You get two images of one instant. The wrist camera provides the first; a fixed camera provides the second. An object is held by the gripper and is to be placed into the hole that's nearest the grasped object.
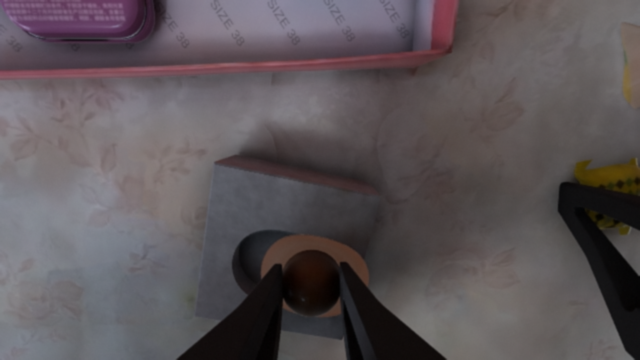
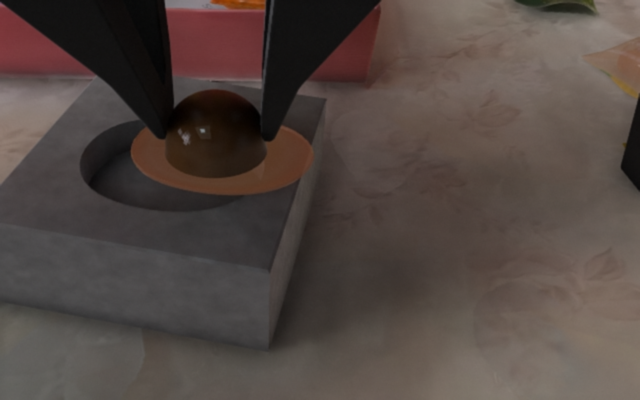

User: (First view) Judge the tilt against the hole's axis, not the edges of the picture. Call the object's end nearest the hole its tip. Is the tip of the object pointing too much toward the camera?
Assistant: No
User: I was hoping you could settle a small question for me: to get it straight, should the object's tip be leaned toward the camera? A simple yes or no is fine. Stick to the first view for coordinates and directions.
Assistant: Yes
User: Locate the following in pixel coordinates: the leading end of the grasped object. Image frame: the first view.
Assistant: [315, 274]
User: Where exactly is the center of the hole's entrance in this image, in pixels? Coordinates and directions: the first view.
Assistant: [285, 268]
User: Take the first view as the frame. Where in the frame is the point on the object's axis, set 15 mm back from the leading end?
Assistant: [315, 293]
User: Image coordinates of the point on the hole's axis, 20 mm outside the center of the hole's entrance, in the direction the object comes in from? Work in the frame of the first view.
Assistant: [280, 297]
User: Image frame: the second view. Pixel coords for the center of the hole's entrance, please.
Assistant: [173, 160]
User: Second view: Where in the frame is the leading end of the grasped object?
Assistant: [223, 150]
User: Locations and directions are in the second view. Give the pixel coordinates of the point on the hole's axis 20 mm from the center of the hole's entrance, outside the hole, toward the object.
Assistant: [167, 98]
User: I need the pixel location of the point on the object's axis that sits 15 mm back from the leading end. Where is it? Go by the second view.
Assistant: [221, 102]
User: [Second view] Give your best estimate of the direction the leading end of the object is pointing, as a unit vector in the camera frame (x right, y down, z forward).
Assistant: [-0.06, 0.80, 0.59]
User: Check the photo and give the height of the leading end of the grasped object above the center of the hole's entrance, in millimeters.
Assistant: 4 mm
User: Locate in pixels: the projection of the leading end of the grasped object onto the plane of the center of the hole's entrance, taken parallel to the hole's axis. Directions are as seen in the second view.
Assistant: [224, 162]
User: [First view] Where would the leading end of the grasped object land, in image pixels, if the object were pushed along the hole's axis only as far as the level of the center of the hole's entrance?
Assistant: [315, 269]
